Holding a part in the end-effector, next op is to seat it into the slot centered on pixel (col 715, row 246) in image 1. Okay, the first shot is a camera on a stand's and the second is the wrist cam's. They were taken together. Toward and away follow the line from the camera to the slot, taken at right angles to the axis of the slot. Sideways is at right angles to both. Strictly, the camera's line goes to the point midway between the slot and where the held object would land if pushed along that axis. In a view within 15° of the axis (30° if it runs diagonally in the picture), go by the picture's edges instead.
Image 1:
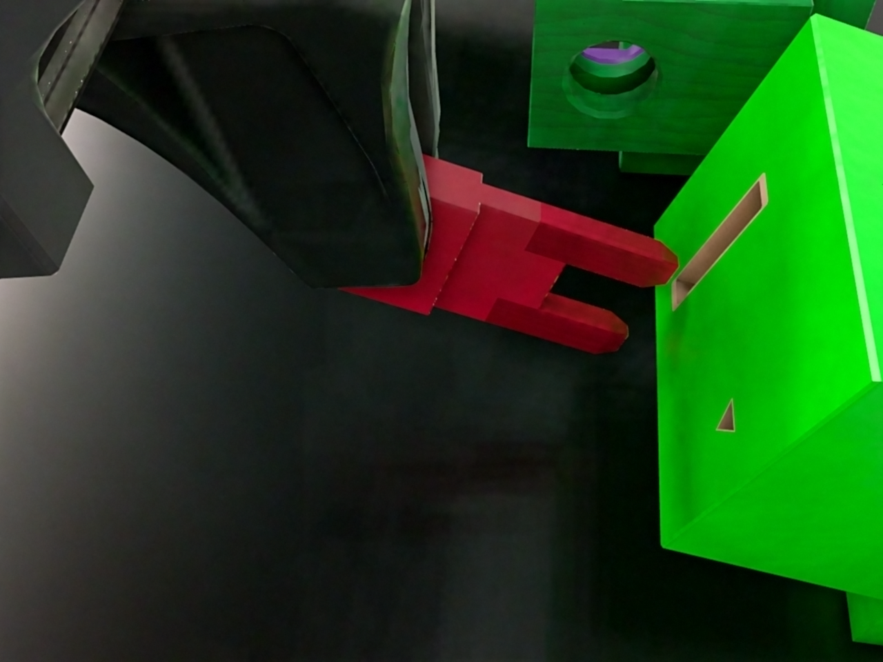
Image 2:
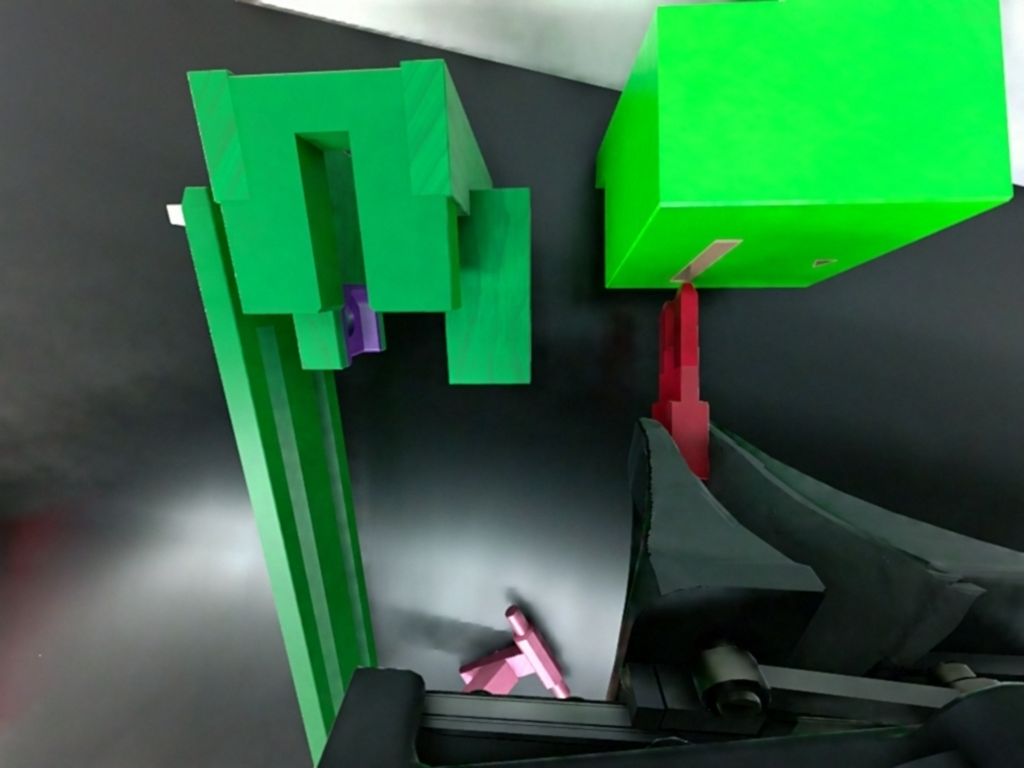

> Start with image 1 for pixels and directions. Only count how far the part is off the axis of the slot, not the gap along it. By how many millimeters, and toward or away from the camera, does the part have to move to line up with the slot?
13.2 mm toward the camera.
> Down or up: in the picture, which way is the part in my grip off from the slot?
down
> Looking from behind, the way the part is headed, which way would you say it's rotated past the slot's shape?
Counterclockwise.
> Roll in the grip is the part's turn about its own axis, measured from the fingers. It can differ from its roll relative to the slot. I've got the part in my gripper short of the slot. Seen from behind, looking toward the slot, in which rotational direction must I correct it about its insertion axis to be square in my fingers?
Clockwise
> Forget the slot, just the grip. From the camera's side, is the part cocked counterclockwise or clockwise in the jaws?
counterclockwise
